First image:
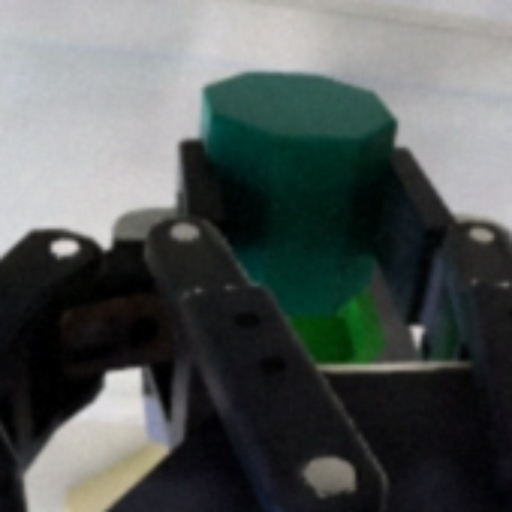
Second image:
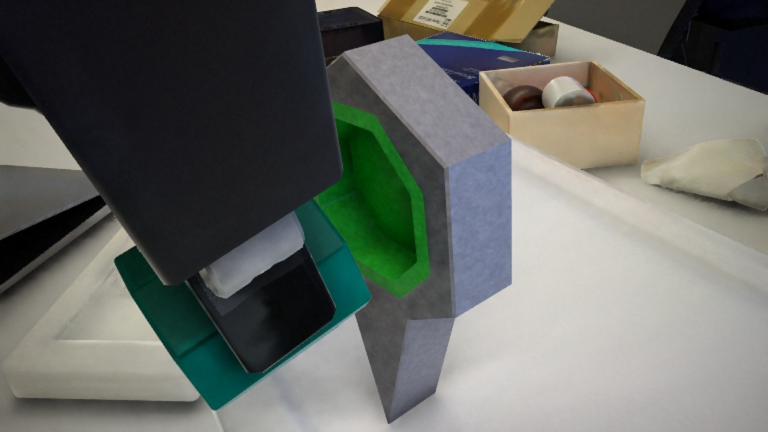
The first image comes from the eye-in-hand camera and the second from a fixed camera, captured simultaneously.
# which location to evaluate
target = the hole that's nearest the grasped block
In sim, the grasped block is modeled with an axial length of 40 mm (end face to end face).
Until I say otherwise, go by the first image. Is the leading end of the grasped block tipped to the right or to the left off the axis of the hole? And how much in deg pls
Left, 2°
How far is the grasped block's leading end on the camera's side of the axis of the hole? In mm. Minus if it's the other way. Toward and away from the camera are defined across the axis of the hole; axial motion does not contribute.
-5.0
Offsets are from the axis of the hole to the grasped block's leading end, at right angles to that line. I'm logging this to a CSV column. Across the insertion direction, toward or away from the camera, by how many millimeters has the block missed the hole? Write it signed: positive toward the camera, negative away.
-5.0
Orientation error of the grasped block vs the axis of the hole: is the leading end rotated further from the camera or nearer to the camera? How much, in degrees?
Nearer, 15°
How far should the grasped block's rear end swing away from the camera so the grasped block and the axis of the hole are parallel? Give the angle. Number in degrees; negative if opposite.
-15
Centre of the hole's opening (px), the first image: (275, 320)
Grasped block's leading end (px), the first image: (280, 269)
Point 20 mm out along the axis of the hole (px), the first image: (281, 260)
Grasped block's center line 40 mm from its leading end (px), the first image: (299, 100)
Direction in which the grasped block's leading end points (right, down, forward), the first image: [-0.05, 0.91, 0.41]
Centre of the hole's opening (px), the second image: (360, 202)
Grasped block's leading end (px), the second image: (319, 237)
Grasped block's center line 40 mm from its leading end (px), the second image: (167, 339)
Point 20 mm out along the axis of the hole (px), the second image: (288, 233)
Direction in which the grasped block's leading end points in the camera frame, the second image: [0.78, -0.54, 0.32]
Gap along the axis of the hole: 11.8 mm
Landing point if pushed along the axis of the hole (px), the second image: (360, 218)
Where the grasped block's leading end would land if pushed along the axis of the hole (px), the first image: (277, 303)
